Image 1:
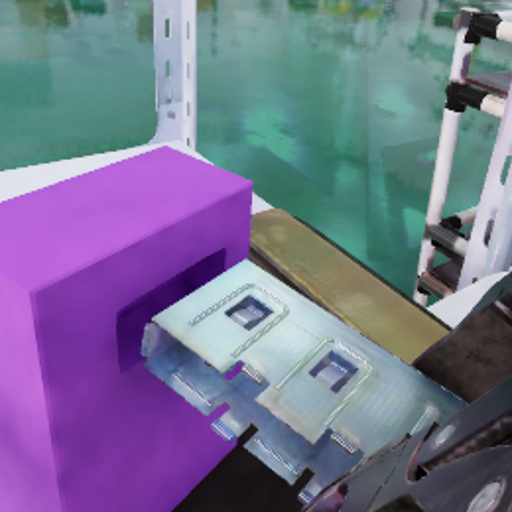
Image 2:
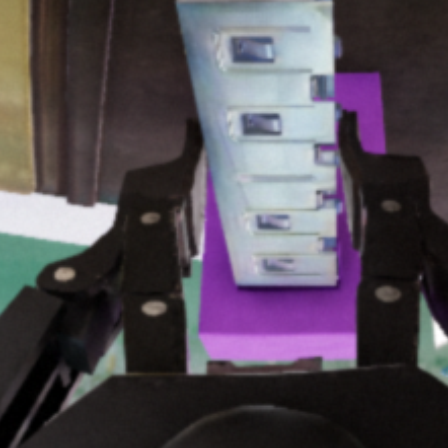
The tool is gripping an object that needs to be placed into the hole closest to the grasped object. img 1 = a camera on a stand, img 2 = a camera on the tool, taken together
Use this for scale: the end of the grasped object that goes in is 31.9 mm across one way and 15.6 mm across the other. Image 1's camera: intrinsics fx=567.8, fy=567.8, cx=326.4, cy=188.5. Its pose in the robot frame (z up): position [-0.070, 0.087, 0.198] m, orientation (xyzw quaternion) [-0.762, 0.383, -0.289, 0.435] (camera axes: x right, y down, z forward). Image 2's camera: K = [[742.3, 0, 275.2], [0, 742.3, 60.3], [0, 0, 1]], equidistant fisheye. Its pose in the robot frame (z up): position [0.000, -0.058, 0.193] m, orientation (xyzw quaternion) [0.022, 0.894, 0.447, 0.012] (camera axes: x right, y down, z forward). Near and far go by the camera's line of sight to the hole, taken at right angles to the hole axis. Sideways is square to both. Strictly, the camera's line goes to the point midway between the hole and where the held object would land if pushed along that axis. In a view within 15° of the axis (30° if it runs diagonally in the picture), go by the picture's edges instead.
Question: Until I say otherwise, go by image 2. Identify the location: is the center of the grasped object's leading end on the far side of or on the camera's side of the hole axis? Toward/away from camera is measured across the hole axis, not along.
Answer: Camera's side
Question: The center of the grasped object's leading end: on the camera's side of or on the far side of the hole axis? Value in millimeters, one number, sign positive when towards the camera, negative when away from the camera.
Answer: 4
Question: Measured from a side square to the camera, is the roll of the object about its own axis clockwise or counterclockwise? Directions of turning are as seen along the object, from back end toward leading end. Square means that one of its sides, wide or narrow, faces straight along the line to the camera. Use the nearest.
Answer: Clockwise
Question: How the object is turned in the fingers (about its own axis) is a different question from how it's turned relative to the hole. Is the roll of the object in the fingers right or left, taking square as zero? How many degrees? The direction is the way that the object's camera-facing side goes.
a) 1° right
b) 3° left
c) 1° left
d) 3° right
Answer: b
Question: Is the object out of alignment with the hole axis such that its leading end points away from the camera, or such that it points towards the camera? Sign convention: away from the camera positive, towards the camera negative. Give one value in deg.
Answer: -11
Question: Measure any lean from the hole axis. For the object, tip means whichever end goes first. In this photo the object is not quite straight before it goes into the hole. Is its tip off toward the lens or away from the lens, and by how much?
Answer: Toward the lens, 11°
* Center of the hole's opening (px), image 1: (176, 306)
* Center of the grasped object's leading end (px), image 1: (193, 305)
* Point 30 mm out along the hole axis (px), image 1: (273, 363)
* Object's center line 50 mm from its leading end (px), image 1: (367, 440)
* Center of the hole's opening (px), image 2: (286, 264)
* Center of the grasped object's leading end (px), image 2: (287, 267)
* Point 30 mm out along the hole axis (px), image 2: (283, 227)
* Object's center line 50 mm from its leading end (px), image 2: (279, 169)
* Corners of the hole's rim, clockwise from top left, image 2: (234, 238), (340, 237), (341, 290), (232, 291)
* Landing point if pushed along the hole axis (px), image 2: (287, 274)
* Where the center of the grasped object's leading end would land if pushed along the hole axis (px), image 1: (175, 295)
